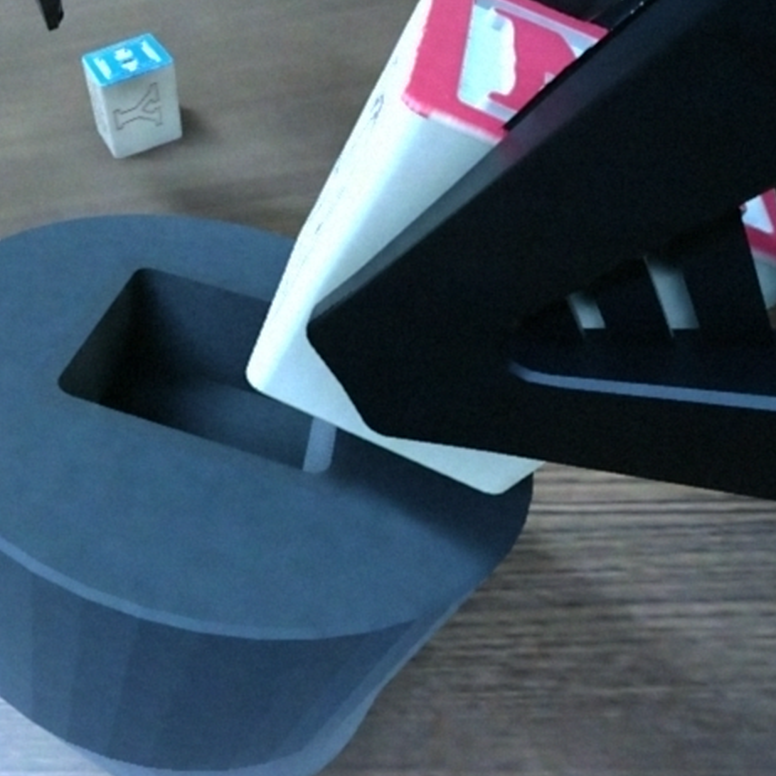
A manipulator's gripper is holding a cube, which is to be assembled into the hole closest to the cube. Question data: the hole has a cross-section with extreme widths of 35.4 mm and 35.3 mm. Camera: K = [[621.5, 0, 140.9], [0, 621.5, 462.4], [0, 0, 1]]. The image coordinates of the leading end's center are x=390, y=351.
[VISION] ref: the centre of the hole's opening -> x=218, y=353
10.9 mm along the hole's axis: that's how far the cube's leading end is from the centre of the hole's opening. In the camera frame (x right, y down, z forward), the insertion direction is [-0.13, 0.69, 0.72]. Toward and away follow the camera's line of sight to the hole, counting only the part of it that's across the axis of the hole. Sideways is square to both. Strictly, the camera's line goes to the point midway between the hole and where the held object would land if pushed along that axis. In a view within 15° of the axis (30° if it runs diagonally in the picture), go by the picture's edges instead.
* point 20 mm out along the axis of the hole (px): x=255, y=215
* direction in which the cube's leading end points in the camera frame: [-0.21, 0.52, 0.83]
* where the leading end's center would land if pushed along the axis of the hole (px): x=355, y=418
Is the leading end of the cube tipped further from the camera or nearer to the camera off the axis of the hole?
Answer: further
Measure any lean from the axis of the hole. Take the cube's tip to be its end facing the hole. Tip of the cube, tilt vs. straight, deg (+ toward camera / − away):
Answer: -9.2°
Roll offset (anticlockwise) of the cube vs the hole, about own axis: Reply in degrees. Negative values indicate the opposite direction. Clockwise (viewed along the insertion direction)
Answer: -0.9
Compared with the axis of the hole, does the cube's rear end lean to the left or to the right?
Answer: right
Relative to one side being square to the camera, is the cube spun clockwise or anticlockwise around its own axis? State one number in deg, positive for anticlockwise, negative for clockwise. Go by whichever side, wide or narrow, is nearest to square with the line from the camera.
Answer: 17.5
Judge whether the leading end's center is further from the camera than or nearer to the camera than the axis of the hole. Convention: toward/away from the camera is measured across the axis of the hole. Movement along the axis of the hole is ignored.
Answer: nearer
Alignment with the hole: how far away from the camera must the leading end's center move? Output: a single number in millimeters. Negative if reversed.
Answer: 4
